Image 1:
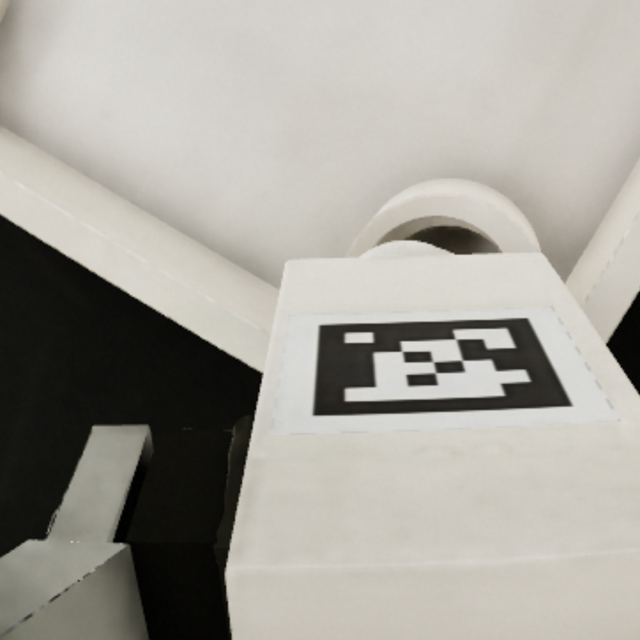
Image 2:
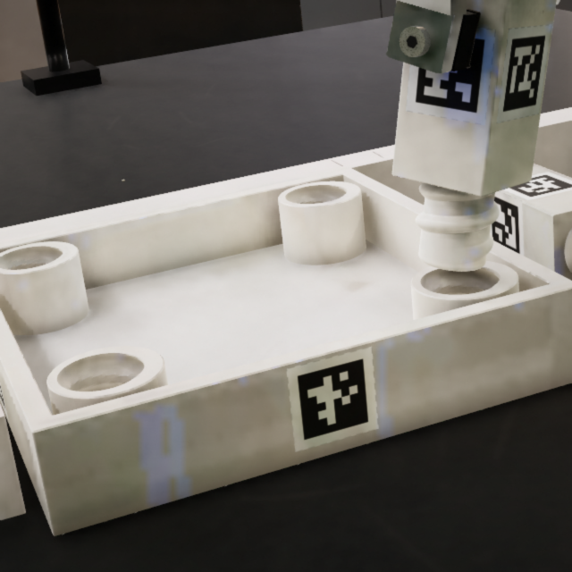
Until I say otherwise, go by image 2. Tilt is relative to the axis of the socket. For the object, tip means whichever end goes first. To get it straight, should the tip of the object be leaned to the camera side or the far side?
Lean it 4° to the far side.
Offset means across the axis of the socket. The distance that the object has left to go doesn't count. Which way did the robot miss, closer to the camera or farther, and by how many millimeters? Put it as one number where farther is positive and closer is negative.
-3.9 mm
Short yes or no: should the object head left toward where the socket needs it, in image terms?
No
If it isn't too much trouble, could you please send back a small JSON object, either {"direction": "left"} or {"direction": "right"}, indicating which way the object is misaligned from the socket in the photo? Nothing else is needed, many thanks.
{"direction": "left"}
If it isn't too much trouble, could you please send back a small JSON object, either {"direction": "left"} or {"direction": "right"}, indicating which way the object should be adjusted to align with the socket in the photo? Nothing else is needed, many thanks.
{"direction": "right"}
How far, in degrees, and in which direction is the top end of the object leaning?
10° to the right
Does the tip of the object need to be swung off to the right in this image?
Yes.
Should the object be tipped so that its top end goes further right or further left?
left
